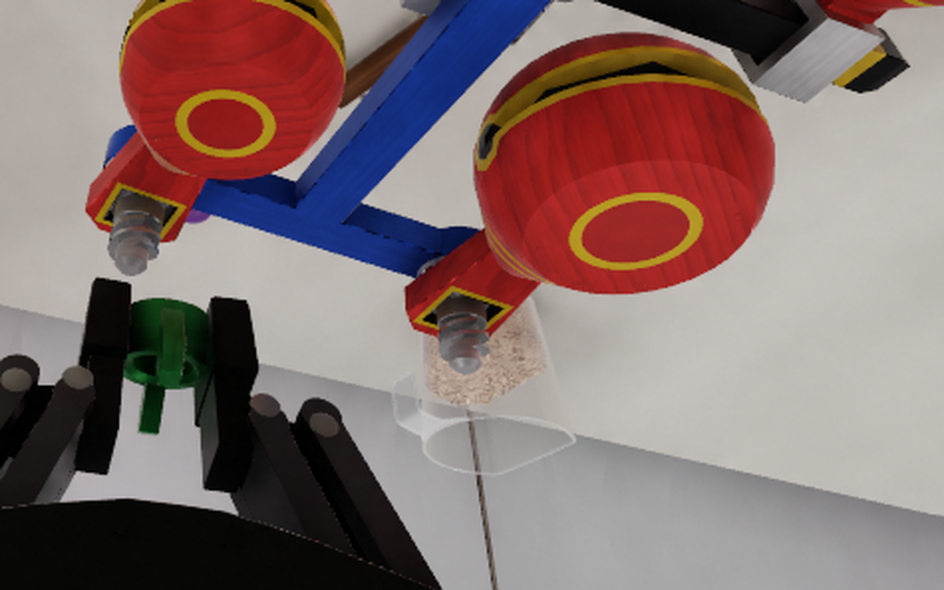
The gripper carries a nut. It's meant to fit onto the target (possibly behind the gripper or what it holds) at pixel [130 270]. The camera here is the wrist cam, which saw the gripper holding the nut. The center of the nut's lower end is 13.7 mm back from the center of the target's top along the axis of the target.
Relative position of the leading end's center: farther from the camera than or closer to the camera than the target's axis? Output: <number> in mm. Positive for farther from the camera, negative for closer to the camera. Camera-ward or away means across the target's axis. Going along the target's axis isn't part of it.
-5.4
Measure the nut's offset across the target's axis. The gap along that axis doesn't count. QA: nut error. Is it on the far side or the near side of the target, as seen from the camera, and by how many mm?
Near side, 5.4 mm
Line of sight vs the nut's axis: 63°
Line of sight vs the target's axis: 56°
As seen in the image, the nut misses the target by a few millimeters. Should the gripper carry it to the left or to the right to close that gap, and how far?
To the left, 8.4 mm
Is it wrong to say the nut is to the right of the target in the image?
No
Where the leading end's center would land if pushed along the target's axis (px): [172, 260]
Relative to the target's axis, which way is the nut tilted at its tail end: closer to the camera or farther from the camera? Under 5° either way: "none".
none
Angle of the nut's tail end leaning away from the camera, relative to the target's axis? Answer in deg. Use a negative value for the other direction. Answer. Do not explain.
4
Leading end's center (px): [166, 318]
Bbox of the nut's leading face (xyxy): [121, 296, 212, 339]
